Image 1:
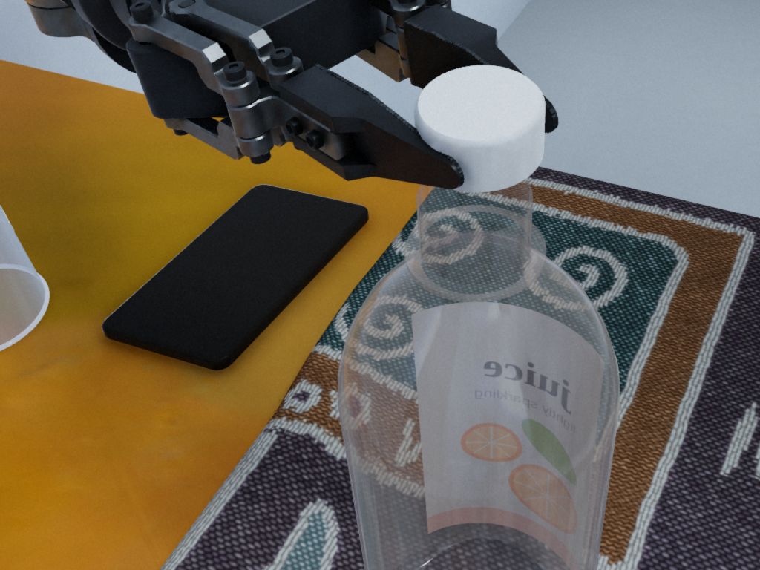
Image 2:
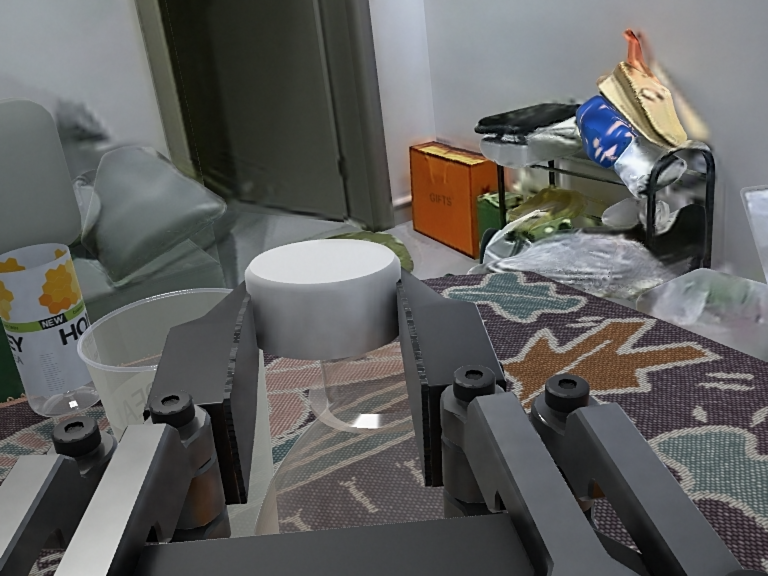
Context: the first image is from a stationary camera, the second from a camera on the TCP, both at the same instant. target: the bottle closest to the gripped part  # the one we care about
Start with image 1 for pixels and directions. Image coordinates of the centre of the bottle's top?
x=474, y=246

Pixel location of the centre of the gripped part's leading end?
x=480, y=149

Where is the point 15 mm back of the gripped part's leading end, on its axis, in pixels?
x=478, y=102

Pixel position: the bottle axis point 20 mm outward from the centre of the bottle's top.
x=473, y=185

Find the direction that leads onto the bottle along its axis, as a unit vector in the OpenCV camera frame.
[0.08, 0.73, 0.68]

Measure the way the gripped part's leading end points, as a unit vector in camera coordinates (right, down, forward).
[0.10, 0.67, 0.74]

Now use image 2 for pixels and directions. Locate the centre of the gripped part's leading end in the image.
x=327, y=328

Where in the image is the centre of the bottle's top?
x=386, y=381

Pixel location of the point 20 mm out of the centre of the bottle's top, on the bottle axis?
x=376, y=303

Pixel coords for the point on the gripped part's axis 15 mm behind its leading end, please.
x=322, y=261

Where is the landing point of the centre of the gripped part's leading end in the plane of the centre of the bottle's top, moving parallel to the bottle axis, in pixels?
x=340, y=409

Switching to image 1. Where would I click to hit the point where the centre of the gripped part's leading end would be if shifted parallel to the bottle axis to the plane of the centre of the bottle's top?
x=481, y=210

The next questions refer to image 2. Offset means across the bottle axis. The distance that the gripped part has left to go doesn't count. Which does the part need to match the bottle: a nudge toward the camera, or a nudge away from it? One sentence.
It needs a nudge away from the camera.

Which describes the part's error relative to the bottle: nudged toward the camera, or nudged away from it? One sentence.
It's nudged toward the camera.

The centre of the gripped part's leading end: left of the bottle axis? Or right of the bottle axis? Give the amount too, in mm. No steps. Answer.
left, 11.3 mm

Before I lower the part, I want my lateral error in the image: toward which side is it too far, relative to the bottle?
The left.

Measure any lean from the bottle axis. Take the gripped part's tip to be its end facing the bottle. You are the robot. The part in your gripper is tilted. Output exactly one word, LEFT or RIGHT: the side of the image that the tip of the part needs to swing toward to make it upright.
RIGHT

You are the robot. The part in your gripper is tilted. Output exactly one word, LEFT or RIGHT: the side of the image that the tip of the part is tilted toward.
LEFT

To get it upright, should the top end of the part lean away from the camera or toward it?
toward

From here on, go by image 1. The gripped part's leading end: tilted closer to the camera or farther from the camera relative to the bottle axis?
farther

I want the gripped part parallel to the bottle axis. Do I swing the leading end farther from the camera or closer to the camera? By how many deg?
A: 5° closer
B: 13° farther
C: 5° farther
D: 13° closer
A
